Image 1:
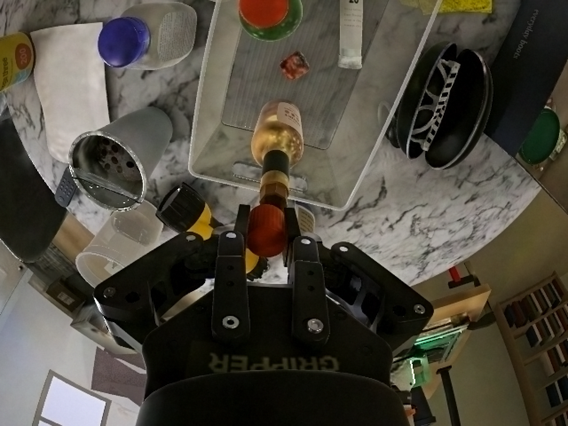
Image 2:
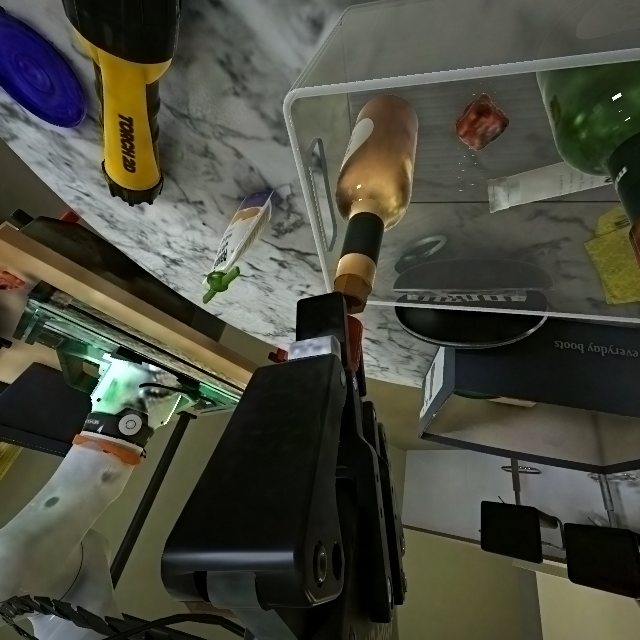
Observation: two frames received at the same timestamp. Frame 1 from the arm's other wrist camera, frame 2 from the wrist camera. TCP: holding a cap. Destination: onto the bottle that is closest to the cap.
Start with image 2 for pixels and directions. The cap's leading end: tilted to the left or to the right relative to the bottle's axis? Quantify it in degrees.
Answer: left, 8°

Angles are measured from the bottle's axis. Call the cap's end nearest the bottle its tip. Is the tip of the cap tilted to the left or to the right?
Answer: The tip is tilted to the left.

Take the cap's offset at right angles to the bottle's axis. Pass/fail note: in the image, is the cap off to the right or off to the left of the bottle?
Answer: Off to the left

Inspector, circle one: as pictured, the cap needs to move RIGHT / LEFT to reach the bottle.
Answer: Right

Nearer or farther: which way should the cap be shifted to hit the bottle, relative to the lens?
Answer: Farther
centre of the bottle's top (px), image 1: (273, 204)
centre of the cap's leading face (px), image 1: (266, 220)
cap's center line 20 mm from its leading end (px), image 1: (266, 239)
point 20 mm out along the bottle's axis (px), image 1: (272, 224)
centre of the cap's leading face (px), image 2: (338, 327)
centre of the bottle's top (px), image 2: (347, 304)
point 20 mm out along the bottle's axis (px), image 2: (340, 337)
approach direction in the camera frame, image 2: [0.22, -0.83, 0.51]
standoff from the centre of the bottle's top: 16.3 mm
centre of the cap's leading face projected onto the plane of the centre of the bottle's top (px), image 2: (344, 300)
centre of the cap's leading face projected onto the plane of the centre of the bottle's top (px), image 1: (268, 204)
